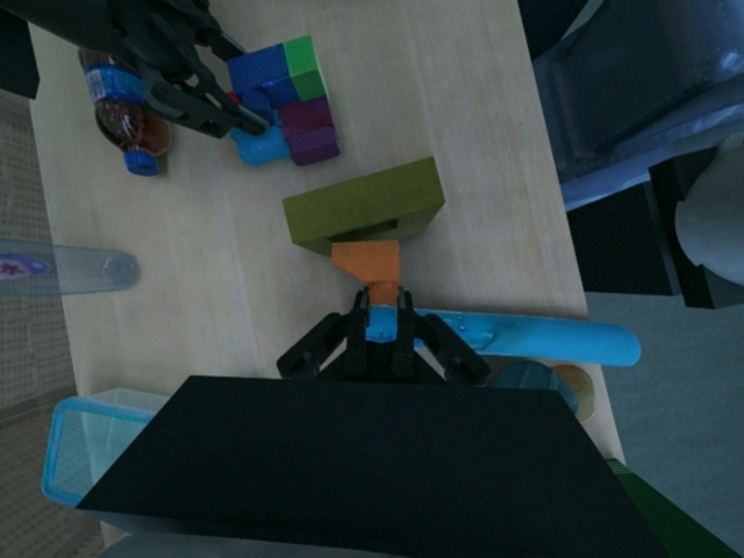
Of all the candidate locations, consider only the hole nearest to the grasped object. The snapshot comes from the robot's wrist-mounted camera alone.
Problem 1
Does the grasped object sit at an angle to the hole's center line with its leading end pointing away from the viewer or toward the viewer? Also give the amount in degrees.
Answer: 8 deg away
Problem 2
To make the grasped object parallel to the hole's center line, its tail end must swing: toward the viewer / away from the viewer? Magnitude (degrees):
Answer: 8 deg away
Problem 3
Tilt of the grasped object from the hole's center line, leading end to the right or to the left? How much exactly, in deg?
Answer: 12 deg right
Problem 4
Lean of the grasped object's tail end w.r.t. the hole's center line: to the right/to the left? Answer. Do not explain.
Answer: Left
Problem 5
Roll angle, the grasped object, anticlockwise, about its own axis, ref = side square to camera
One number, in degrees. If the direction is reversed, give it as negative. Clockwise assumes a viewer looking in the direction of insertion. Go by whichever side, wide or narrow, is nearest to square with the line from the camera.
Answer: 6
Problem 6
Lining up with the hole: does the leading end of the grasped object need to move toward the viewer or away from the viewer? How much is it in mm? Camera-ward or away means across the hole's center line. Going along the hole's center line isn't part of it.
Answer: Can't tell exactly from this view: probably between 20 mm toward and 1 mm toward. I'd look again from closer, or from another side.
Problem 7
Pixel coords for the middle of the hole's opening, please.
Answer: x=363, y=232
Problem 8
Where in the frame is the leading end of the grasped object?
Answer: x=366, y=245
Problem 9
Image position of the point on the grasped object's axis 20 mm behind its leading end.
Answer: x=366, y=266
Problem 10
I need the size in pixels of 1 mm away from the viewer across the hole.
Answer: 0.3
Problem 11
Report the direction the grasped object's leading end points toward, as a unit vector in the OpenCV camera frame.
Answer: [-0.03, -0.99, 0.15]
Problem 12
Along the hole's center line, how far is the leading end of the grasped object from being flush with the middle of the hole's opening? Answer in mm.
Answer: 11 mm
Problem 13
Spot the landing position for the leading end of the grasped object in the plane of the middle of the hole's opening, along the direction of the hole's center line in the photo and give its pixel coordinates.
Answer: x=363, y=235
